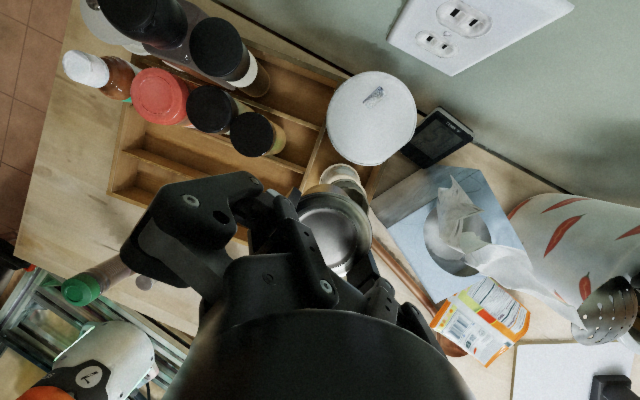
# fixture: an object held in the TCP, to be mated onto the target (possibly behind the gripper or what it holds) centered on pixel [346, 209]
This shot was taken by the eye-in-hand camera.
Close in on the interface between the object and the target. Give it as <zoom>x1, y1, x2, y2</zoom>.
<zoom>260, 140, 410, 290</zoom>
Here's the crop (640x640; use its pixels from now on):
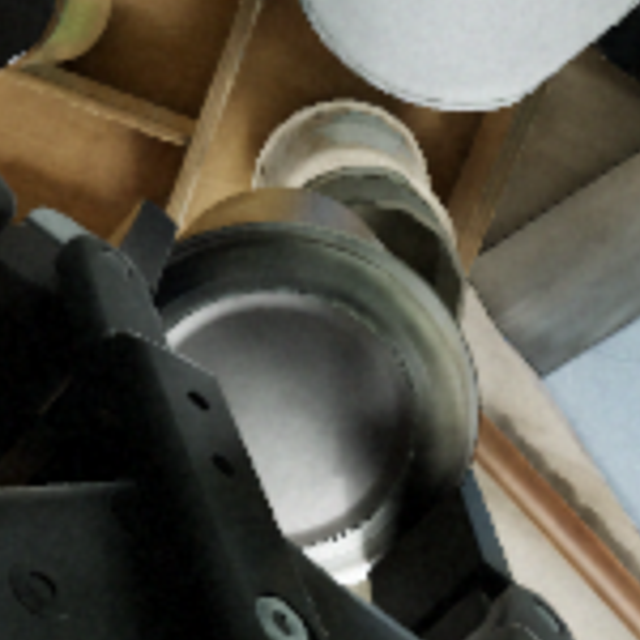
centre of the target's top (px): (368, 295)
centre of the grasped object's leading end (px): (275, 297)
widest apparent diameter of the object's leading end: 232 px
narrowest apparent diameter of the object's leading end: 217 px
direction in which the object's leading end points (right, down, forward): [0.03, -0.30, 0.95]
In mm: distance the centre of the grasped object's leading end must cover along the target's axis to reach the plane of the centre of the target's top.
Hard to tell from this far: probably 0 to 24 mm. A closer look would help.
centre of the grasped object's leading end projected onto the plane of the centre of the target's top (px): (276, 289)
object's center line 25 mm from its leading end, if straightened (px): (273, 331)
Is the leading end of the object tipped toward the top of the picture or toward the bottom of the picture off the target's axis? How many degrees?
5° up
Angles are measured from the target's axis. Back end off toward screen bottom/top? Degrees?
Toward screen bottom, 5°
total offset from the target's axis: 20 mm
